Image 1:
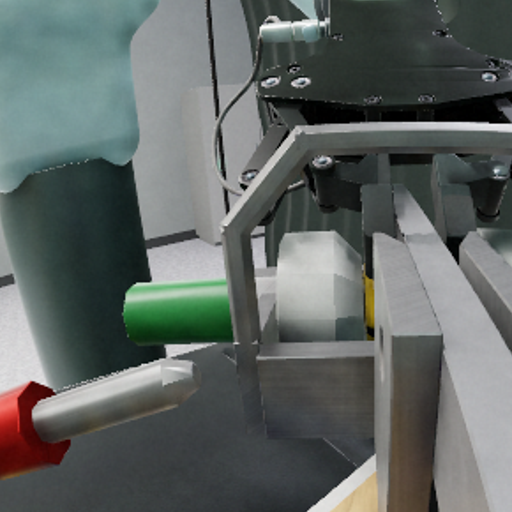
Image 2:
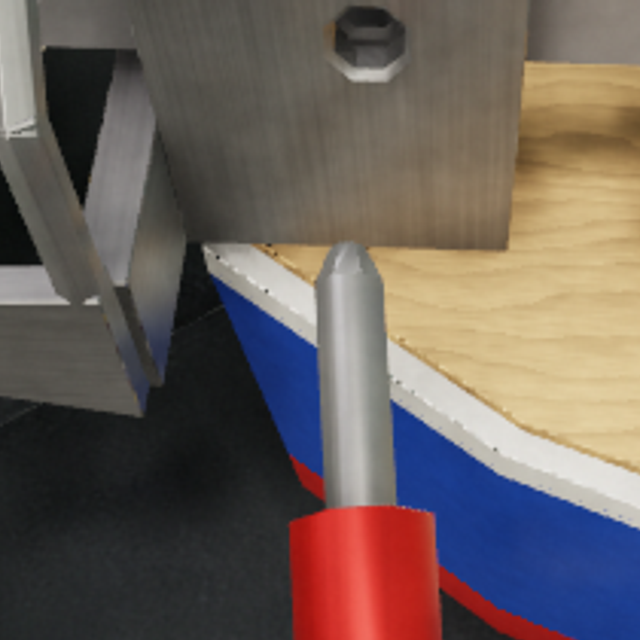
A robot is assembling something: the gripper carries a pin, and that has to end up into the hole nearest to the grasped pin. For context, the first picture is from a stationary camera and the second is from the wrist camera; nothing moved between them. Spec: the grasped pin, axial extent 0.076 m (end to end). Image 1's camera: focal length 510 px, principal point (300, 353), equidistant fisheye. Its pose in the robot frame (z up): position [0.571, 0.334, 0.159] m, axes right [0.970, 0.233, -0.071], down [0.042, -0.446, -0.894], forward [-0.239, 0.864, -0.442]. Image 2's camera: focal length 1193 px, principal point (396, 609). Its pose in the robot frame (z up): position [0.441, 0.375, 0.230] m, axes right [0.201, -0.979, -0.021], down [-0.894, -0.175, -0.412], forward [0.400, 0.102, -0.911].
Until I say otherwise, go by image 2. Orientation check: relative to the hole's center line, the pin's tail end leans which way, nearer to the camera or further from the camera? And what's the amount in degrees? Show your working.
If it were straight, the pin would be seen about 50° from end-on
It's seen about 63° from end-on
Its tail end leans 63 - 50 = 13° further from the camera, so its leading end points nearer to the camera
So: Further, 13°
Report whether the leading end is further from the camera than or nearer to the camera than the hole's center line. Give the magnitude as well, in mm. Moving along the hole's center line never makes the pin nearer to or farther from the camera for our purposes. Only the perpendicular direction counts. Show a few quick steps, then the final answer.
Image 2: leading end at (347, 248), hole at (368, 43)
Image 1: leading end at (197, 374), hole at (382, 358)
Let g be the gap along the axis, d the offset away from image 2's camera, and s the offset to the right in image 2
s ≈ 0.0 mm
In image 2 it looks 22.0 mm out along the axis: 0.66 g + 0.76 d = 22.0
In image 1 it looks 30.9 mm out along the axis: 1.0 g + 0.02 d - 0.03 s = 30.9
Solving: g = 30.9 mm, d = 2.2 mm
So: Further, 2.2 mm
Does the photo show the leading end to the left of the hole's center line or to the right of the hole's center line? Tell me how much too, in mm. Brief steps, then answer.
Leading end at (347, 248), hole at (368, 43)
Gap along the axis ≈ 30.9 mm
Pushed straight in, it lands at (366, 58)
Its miss has a component of 0.2 px to the left
Scale that way ≈ 7.88 px/mm
Offset = 0.2 / 7.88 = 0.0 mm
So: 0.0 mm
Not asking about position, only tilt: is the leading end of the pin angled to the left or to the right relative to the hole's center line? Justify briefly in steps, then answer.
Leading end at (347, 248)
30 mm back along its center line: (361, 495)
If it were straight, that would be at (324, 469)
The difference has a component of 39.5 px to the right
At about 9.07 px/mm, that's 39.5 / 9.07 = 4.4 mm
Its tail end leans asin(4.4 / 30) = 8° that way, so its leading end points to the left
So: Left
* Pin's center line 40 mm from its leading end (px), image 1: (21, 430)
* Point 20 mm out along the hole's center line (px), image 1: (258, 361)
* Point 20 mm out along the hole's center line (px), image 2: (356, 164)
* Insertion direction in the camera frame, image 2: [0.06, -0.91, 0.41]
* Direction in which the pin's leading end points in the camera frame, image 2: [-0.06, -0.98, 0.17]
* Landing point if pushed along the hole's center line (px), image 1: (382, 370)
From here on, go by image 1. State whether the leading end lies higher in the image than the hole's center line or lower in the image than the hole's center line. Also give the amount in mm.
Lower, 1.8 mm
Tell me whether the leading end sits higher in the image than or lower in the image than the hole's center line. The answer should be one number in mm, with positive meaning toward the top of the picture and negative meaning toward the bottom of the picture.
-1.8
